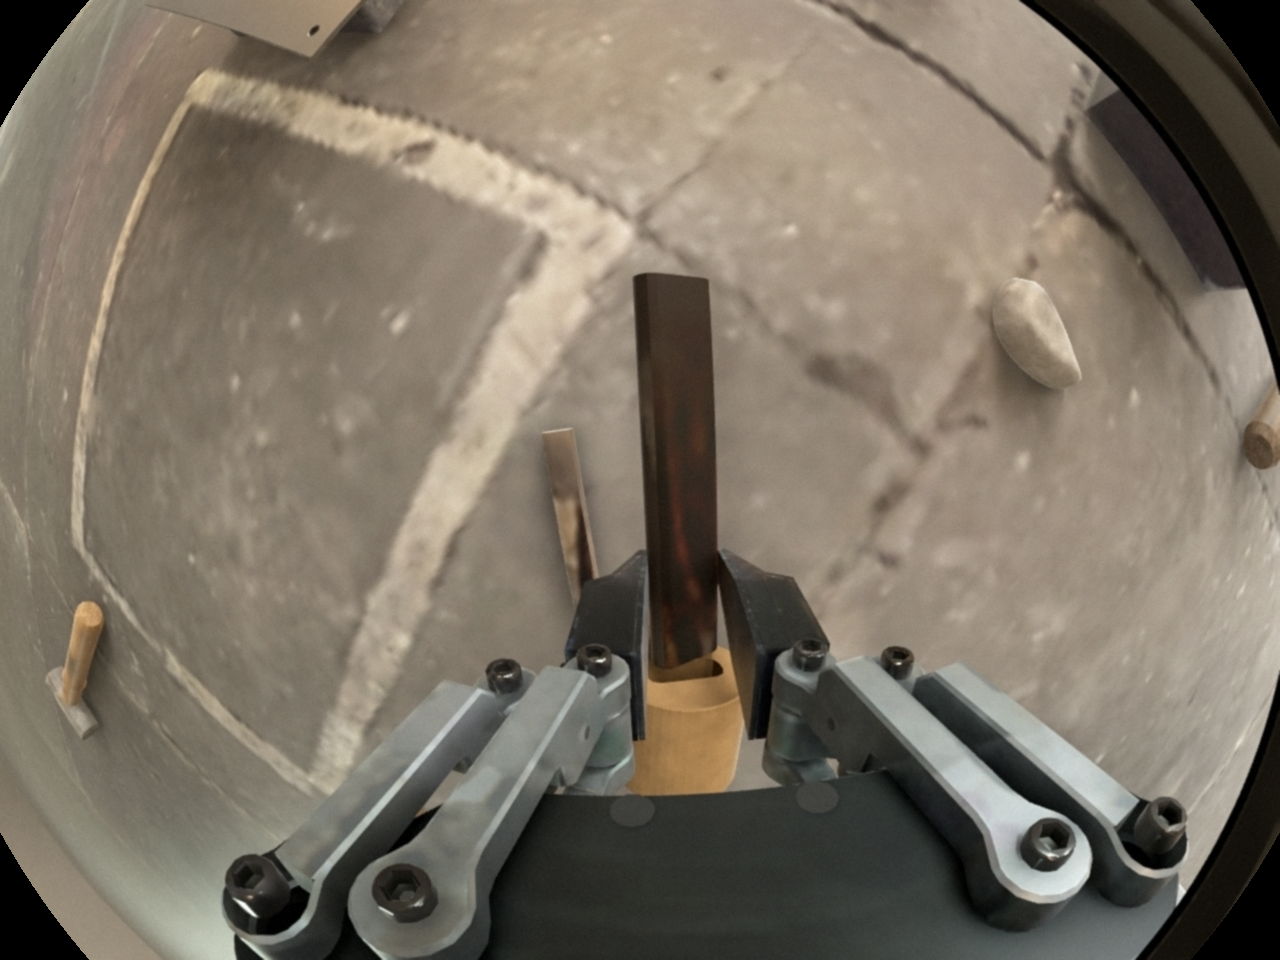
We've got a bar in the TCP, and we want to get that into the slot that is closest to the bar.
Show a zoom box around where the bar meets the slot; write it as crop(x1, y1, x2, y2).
crop(500, 350, 870, 720)
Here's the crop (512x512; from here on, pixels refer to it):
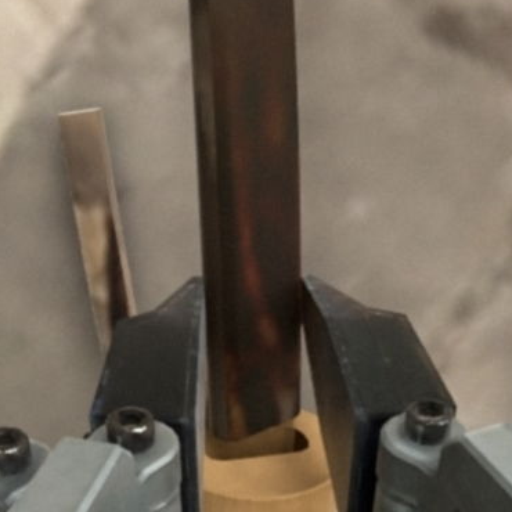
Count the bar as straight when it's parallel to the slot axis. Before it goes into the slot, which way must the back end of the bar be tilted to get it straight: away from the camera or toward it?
The back end must be tilted 2° away from the camera.
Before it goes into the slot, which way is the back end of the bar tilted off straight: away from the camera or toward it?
The back end is tilted 2° toward the camera.
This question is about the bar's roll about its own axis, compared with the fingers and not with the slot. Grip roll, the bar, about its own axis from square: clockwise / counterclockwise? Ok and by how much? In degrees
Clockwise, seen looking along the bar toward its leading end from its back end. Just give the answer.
34° counterclockwise
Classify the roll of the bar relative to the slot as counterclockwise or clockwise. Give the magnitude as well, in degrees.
19° counterclockwise
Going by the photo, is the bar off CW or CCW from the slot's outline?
It's off 19° CCW.
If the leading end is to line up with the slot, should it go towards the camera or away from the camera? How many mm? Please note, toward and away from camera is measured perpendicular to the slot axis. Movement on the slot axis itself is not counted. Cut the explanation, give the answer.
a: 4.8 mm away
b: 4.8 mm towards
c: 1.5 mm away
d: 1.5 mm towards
b
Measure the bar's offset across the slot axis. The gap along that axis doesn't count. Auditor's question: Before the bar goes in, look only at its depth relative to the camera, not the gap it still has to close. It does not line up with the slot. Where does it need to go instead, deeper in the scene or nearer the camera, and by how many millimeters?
Nearer the camera, 4.8 mm
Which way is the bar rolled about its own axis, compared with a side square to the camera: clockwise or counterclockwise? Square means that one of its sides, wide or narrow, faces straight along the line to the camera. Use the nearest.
Counterclockwise
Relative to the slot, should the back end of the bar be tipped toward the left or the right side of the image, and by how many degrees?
Toward the right side, 5 degrees
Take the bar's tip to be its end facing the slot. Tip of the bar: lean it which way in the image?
Left
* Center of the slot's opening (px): [255, 443]
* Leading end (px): [256, 421]
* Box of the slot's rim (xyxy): [199, 427, 309, 460]
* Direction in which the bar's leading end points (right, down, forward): [0.05, 0.98, 0.20]
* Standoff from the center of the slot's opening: 2.3 mm
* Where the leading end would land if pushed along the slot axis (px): [255, 431]
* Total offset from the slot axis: 4.8 mm
